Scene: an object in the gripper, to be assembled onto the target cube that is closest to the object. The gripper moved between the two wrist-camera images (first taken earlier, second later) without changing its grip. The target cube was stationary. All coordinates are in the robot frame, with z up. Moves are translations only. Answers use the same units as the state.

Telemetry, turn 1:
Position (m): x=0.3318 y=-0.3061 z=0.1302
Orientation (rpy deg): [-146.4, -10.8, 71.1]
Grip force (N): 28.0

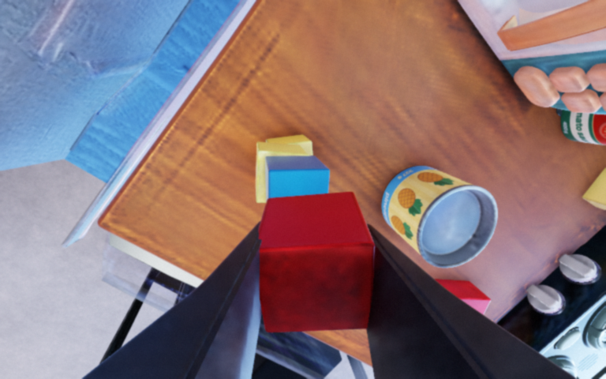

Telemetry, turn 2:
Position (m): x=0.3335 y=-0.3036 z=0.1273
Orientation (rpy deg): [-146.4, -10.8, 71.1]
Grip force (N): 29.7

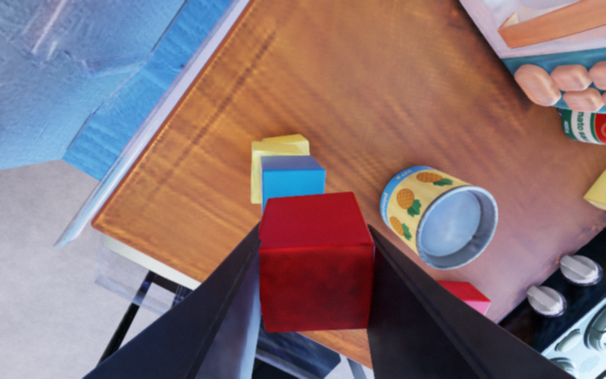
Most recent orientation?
[-146.4, -10.8, 71.1]

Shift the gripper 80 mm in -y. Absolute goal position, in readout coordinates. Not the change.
x=0.3335 y=-0.3836 z=0.1273
